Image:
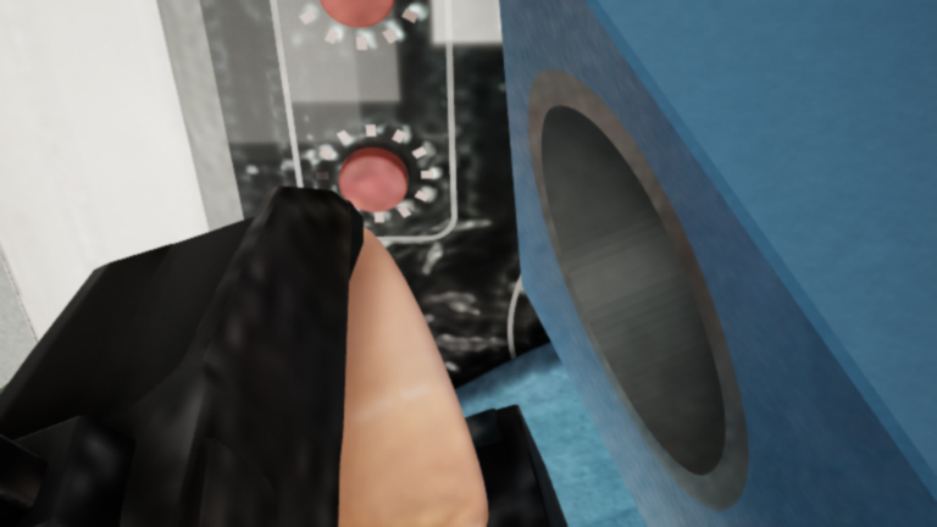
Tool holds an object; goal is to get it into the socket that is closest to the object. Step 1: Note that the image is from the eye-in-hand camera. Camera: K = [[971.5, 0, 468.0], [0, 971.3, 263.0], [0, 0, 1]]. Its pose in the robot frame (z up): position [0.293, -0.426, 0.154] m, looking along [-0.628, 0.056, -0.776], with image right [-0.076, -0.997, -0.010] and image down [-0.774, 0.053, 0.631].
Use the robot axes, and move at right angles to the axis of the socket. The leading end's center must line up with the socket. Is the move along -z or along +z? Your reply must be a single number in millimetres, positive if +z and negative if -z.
9
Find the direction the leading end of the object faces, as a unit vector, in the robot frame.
[0.06, -0.91, -0.41]
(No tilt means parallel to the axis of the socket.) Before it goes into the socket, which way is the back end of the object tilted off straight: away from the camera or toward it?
The back end is tilted 6° toward the camera.
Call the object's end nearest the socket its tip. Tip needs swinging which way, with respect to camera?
Toward the camera.
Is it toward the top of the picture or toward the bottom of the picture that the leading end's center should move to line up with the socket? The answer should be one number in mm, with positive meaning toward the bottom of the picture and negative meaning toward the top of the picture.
0
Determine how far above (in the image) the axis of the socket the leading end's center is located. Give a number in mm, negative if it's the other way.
0
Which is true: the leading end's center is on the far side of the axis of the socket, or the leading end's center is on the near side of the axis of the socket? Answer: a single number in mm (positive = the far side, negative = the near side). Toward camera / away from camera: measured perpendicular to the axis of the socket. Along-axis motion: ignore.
13
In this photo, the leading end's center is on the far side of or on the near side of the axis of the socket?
far side
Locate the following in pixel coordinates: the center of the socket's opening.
[622, 291]
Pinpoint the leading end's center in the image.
[426, 374]
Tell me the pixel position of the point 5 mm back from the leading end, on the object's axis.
[385, 391]
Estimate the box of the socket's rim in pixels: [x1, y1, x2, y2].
[541, 106, 725, 474]
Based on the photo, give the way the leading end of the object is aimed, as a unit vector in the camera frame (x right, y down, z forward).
[0.90, -0.36, 0.23]
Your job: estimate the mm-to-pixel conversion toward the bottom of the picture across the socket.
9.8
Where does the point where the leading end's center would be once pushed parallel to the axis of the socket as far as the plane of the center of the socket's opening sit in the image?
[595, 306]
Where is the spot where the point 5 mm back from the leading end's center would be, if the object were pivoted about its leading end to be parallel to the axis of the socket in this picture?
[385, 391]
